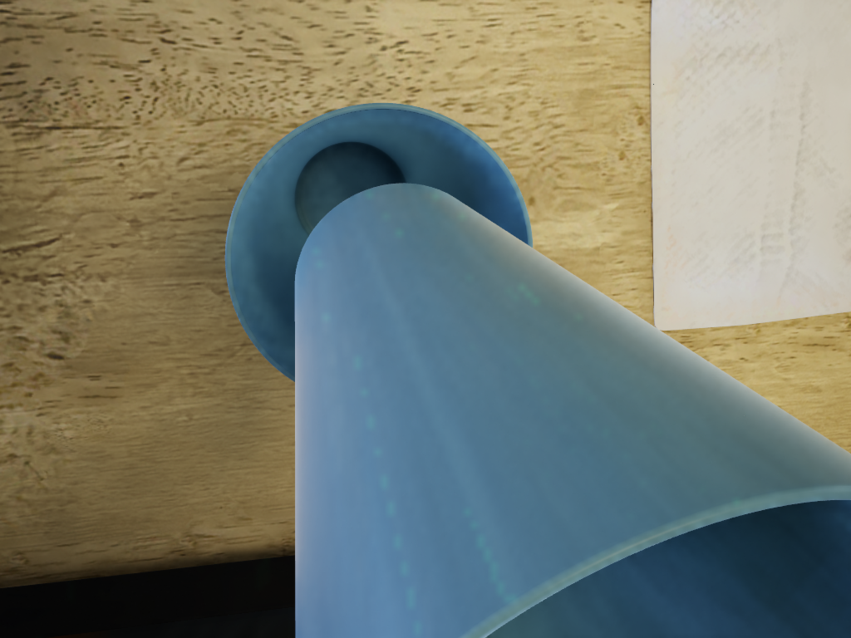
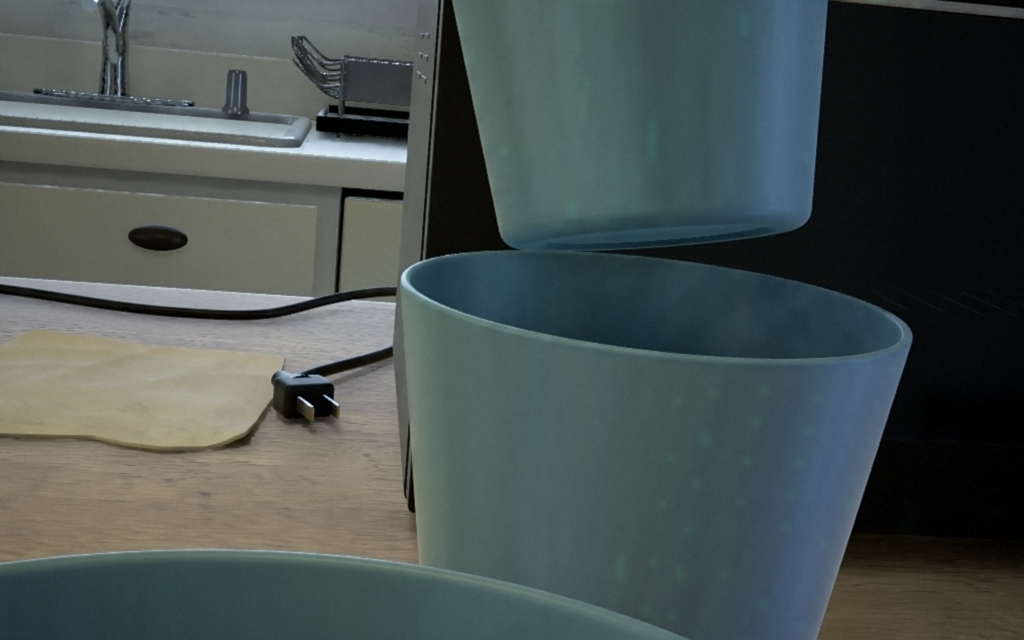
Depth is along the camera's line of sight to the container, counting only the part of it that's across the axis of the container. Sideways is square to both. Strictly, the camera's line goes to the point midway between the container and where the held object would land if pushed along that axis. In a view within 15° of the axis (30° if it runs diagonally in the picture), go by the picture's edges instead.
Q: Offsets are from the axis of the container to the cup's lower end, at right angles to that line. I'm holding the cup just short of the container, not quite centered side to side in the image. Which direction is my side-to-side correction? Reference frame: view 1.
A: Leftward.

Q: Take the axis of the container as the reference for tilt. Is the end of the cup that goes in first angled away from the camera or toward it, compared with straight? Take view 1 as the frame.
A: toward

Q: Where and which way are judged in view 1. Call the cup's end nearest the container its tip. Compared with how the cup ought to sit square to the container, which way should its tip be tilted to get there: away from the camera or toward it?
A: Away from the camera
